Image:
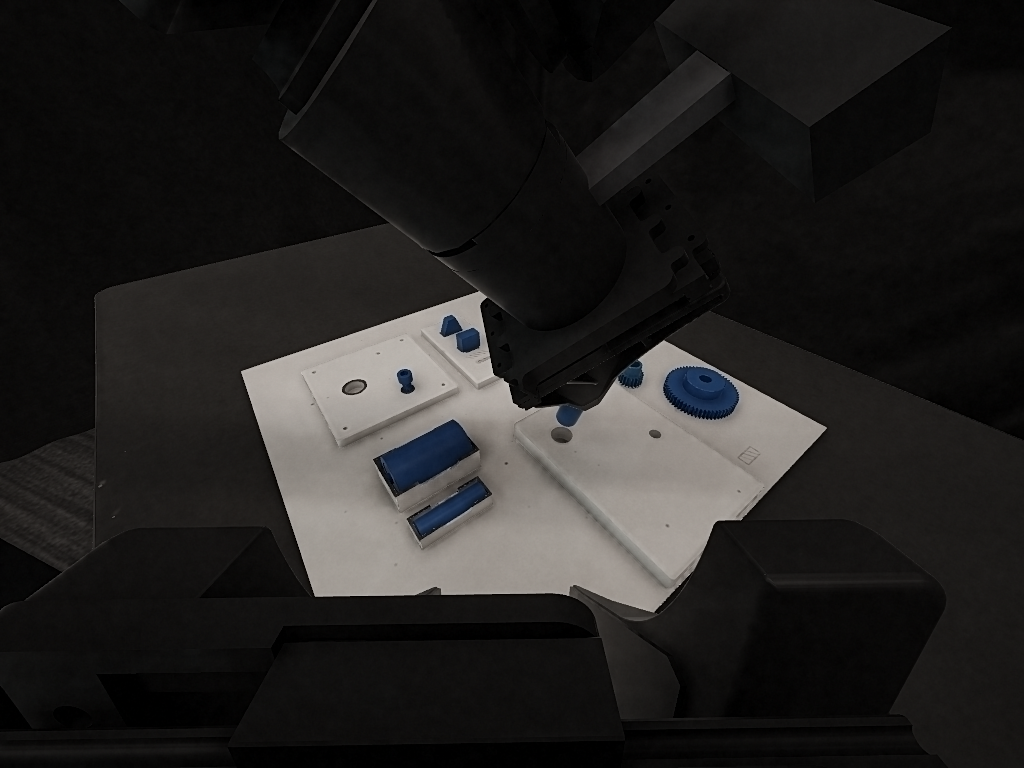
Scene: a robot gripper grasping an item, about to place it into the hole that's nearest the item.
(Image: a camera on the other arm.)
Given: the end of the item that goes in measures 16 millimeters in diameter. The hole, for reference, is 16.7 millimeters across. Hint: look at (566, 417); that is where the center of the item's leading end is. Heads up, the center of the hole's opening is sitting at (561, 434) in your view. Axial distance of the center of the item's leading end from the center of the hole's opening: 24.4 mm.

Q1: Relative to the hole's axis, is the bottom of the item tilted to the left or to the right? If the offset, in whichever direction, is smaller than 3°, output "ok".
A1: left
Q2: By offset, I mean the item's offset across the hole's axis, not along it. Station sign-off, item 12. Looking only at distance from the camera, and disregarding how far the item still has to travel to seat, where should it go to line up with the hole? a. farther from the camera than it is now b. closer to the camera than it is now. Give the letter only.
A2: a
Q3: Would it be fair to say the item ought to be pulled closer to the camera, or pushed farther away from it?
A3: pushed
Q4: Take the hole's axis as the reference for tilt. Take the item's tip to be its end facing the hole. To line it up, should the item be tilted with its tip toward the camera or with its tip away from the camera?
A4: Tilt it 11° with its tip toward the camera.
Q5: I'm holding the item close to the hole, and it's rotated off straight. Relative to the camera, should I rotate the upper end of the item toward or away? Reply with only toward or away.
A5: away
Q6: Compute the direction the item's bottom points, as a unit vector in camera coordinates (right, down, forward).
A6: [-0.16, 0.58, 0.80]
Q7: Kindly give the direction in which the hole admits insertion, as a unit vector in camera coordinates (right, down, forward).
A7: [0.00, 0.76, 0.65]
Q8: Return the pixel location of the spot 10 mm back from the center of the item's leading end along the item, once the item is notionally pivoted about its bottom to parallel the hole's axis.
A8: (567, 407)
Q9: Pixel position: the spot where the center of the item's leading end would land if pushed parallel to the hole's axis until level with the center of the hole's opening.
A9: (563, 439)
